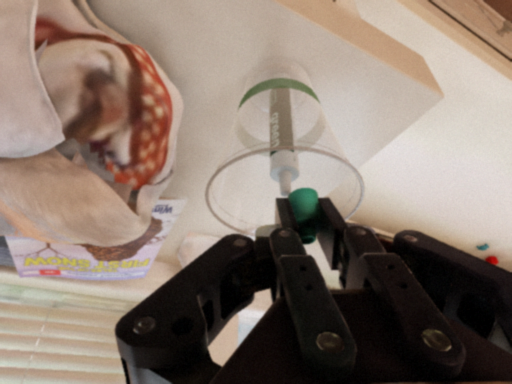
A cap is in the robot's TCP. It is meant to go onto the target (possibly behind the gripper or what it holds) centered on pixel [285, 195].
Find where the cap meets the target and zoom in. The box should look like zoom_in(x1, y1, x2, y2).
zoom_in(240, 160, 340, 260)
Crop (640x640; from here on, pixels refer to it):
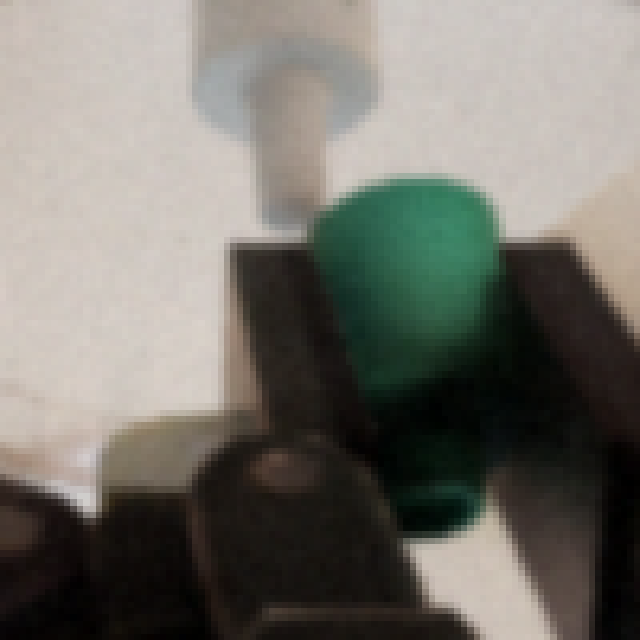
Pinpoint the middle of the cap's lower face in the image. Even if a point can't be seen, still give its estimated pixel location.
[398, 232]
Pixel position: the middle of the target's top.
[293, 228]
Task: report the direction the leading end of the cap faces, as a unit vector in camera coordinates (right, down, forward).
[0.01, -0.81, 0.59]
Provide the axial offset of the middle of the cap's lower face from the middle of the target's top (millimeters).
2.9 mm
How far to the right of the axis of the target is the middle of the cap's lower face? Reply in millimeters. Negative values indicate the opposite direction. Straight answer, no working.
9.2
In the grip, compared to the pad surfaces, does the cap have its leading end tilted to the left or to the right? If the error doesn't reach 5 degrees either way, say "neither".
neither
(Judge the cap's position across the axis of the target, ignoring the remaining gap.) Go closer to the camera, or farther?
Farther.
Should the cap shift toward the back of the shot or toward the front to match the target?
Toward the back
